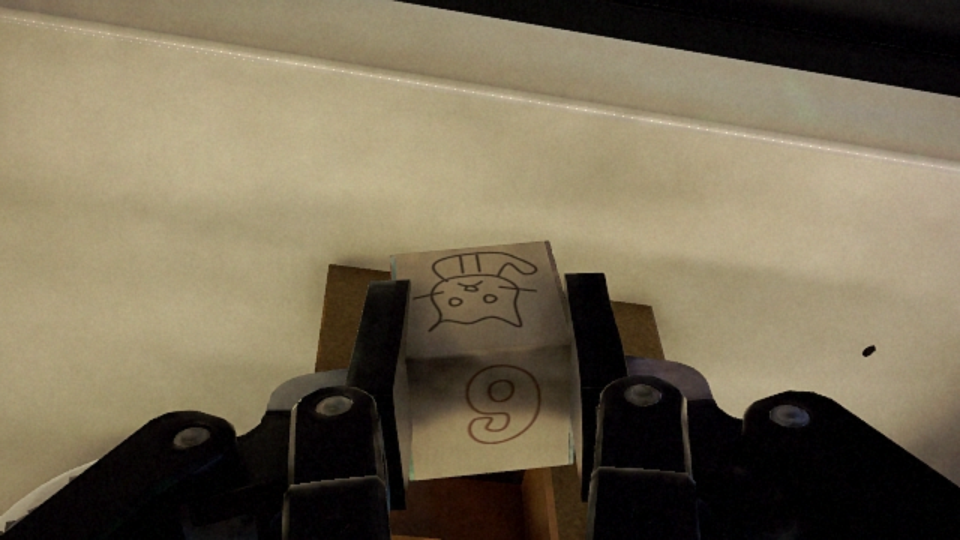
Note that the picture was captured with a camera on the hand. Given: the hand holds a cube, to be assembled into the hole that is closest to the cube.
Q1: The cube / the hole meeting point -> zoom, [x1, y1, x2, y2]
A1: [300, 140, 700, 540]
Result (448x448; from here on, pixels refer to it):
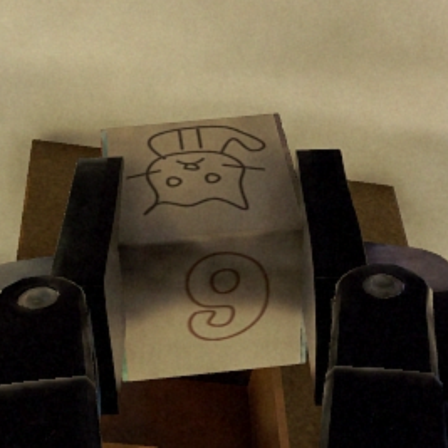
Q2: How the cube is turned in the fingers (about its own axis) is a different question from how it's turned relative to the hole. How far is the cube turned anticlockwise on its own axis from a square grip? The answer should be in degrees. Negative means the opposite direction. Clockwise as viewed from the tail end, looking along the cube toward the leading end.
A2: 5
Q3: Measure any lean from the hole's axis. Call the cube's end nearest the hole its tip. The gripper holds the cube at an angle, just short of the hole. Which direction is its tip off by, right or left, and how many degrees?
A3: Right, 13 degrees
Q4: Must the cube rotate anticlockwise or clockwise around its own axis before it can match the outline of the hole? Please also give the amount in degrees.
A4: 4° clockwise
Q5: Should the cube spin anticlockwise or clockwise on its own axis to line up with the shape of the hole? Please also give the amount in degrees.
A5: 4° clockwise
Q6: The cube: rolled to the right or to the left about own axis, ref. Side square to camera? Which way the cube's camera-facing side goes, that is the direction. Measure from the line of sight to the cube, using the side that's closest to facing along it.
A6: Right
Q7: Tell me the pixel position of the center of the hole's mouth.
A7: (188, 379)
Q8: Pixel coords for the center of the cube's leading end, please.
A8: (204, 309)
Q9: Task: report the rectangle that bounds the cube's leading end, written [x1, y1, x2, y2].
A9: [113, 243, 306, 384]
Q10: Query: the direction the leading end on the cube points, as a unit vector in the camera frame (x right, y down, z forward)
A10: [0.03, 0.80, 0.60]
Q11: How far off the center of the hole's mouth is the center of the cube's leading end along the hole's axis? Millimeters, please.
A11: 17.7 mm
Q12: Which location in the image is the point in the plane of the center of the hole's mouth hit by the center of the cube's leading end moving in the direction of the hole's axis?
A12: (185, 378)
